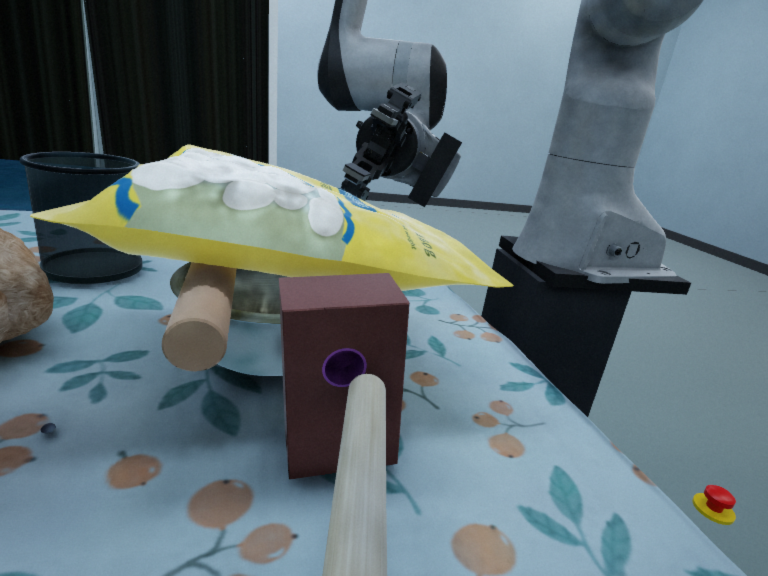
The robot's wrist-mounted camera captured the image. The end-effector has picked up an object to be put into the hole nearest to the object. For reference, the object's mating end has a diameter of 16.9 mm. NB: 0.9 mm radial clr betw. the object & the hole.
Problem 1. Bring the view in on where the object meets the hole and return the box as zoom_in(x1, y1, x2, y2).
zoom_in(260, 310, 460, 510)
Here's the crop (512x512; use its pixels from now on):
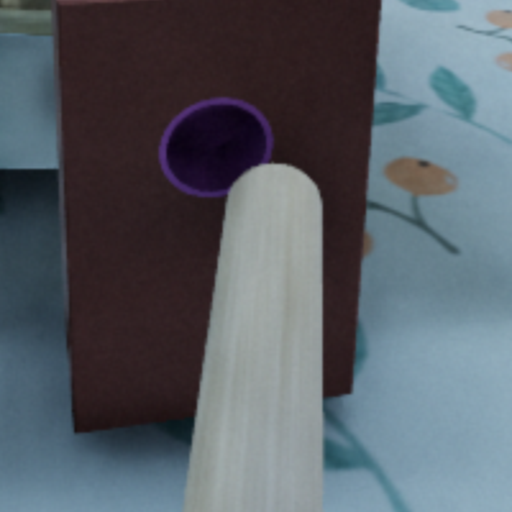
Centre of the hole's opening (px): (216, 148)
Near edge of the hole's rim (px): (202, 107)
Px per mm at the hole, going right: 5.4
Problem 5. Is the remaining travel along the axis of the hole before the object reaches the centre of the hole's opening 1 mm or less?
No
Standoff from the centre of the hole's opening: 13.7 mm
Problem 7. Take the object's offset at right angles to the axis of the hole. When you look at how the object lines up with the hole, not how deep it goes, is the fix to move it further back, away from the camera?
No
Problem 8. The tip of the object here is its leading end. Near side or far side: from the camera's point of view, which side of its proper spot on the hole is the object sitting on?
Far side
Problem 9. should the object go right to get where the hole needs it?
no
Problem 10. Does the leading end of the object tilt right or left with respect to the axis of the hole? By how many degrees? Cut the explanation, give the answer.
Right, 12 degrees
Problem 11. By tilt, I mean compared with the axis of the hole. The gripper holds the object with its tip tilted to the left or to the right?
The tip is tilted to the right.
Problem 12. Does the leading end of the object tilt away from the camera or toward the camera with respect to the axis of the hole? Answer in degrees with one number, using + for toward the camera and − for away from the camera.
-10
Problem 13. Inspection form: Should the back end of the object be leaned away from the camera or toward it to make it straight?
The back end should be leaned 10° away from the camera.
